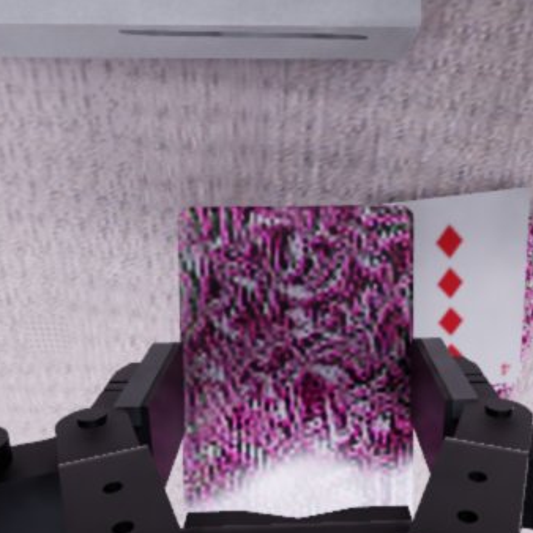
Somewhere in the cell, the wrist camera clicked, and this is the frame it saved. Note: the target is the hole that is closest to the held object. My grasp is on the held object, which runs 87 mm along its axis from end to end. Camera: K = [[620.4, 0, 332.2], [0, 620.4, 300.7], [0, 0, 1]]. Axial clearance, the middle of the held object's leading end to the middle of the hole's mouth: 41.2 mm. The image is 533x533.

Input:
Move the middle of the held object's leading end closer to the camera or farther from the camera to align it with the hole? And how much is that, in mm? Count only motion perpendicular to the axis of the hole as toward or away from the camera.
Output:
Farther, 3.6 mm

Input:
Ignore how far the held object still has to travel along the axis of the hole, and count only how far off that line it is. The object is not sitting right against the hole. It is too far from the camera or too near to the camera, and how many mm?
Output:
Too near to the camera, by 3.6 mm.

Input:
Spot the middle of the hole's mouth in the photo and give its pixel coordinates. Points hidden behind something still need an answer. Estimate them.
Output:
(245, 34)

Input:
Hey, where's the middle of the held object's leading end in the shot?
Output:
(296, 206)

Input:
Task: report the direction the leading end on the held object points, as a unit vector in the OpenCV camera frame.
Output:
[-0.01, -1.00, -0.07]

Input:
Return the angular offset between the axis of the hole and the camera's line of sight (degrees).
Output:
71°

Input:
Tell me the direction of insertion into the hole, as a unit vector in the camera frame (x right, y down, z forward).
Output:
[-0.01, -1.00, -0.07]

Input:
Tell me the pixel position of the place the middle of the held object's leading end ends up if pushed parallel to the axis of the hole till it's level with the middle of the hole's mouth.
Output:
(294, 30)

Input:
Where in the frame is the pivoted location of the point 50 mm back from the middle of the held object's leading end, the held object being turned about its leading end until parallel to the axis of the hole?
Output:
(299, 410)
